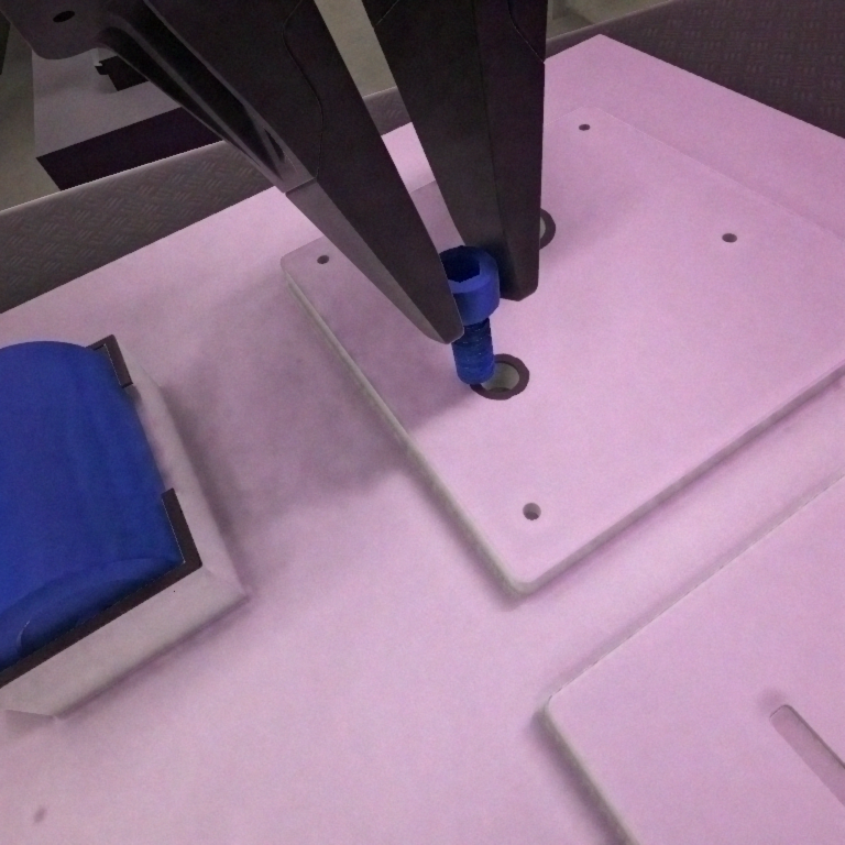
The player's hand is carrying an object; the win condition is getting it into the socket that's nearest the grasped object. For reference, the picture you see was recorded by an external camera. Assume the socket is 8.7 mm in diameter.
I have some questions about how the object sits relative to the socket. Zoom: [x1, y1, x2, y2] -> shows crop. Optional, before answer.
[370, 270, 550, 450]
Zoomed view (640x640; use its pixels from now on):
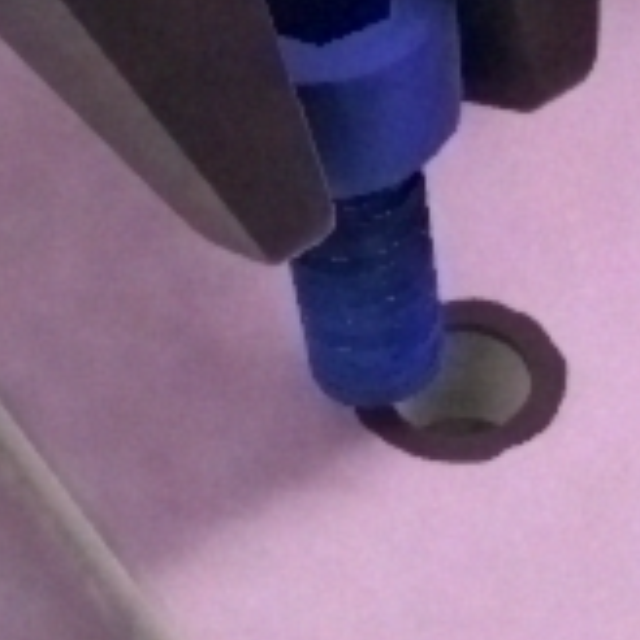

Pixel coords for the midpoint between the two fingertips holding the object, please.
(407, 154)

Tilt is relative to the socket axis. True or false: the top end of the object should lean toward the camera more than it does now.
True

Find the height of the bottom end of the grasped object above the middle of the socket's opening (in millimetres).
1

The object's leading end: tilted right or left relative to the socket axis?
right

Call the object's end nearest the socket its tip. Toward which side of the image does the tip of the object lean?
Right

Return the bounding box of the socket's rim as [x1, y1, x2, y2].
[386, 322, 531, 436]

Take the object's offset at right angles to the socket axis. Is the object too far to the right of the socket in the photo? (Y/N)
N

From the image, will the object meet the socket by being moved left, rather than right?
No

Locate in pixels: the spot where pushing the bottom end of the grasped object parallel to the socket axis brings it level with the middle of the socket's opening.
(378, 371)

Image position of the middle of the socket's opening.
(458, 378)

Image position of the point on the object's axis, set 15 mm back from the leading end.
(356, 183)

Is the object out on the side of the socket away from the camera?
Yes

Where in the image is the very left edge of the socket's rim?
(385, 383)
